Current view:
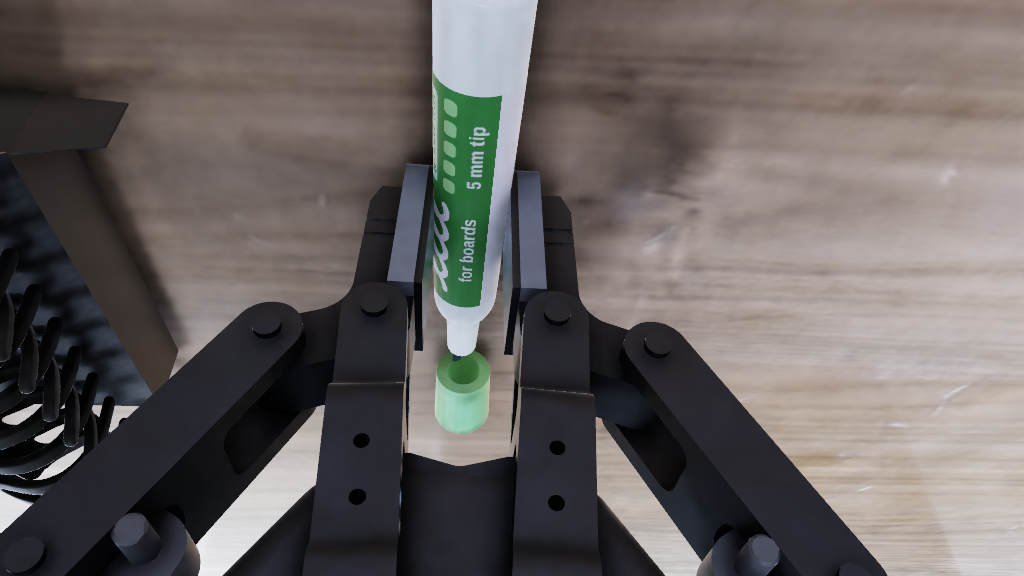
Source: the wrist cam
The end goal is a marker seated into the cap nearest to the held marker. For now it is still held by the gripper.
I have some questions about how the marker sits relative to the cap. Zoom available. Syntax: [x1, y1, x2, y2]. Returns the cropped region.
[390, 270, 510, 390]
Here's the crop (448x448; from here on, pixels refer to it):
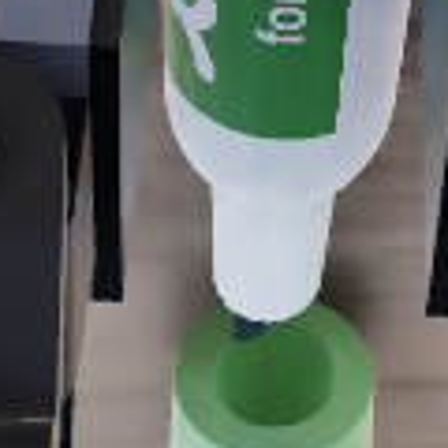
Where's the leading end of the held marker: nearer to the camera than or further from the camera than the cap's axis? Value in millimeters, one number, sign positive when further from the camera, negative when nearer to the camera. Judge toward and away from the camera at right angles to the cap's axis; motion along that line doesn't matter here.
1.9
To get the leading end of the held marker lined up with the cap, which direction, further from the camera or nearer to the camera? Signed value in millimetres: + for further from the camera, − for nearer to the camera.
-1.9
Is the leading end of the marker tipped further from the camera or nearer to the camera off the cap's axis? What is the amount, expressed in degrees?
0°
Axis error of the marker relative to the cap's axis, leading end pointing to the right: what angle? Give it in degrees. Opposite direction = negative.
-1
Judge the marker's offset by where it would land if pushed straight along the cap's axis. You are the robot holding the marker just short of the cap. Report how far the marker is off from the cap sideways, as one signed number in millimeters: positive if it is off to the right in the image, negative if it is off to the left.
-1.7 mm
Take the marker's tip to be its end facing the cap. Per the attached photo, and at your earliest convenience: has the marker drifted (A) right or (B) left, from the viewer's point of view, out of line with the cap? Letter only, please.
B
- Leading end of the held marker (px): (253, 332)
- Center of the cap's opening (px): (273, 374)
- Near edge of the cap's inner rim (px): (272, 427)
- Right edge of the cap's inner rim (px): (335, 376)
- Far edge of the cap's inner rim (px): (275, 323)
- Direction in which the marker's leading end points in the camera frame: [-0.09, 0.62, 0.78]
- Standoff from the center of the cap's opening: 3.0 mm
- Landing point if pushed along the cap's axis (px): (252, 353)
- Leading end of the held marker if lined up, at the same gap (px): (274, 354)
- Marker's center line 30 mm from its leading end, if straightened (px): (260, 92)
